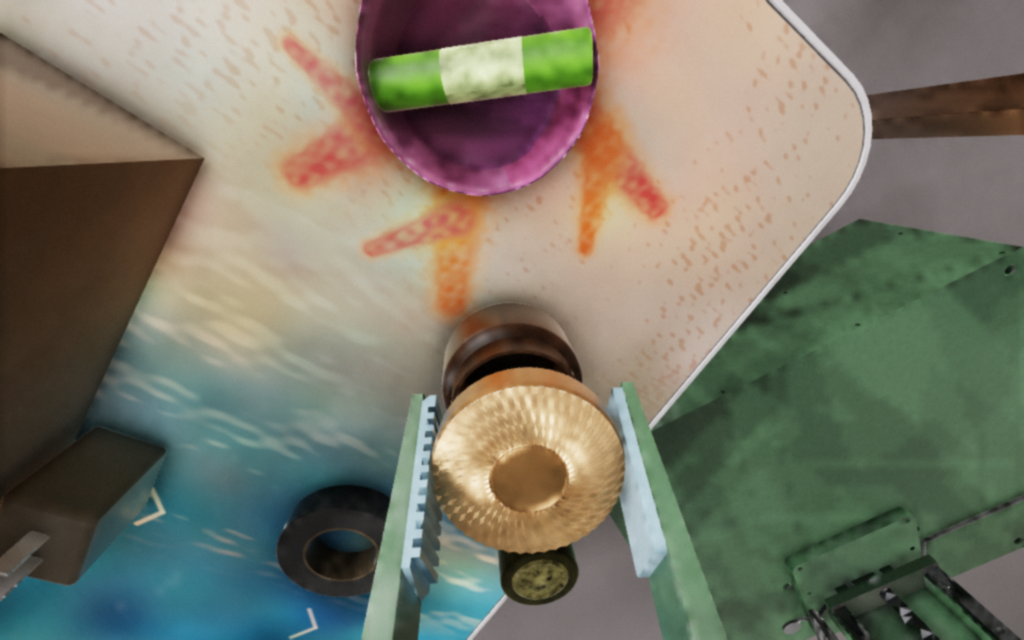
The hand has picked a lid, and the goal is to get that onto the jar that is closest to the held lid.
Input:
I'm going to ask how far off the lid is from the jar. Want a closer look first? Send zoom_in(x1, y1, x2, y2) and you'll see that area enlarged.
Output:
zoom_in(370, 320, 620, 570)
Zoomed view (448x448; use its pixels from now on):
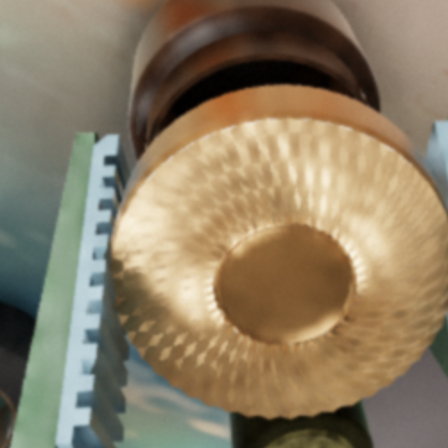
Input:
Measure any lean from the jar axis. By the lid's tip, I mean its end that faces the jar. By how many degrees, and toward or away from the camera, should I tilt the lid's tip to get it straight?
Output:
7 degrees, toward the camera.
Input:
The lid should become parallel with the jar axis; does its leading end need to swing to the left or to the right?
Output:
left
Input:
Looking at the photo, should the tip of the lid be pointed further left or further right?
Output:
It should be pointed further left.
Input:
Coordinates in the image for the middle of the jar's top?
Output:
[263, 159]
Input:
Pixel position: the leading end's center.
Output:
[280, 233]
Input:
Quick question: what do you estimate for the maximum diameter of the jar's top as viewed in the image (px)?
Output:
235 px
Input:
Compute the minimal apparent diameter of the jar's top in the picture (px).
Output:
196 px
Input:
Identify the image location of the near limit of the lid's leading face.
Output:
[252, 86]
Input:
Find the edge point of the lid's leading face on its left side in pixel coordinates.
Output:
[122, 261]
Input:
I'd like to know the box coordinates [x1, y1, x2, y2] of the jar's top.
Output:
[144, 53, 377, 253]
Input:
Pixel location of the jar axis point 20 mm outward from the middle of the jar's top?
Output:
[276, 225]
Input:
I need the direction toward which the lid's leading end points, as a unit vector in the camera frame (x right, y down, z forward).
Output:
[-0.02, -0.27, 0.96]
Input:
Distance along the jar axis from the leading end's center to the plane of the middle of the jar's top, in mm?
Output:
22 mm
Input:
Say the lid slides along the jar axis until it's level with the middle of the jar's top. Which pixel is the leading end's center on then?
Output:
[265, 159]
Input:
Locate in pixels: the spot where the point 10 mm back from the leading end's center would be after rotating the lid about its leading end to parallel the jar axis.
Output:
[288, 276]
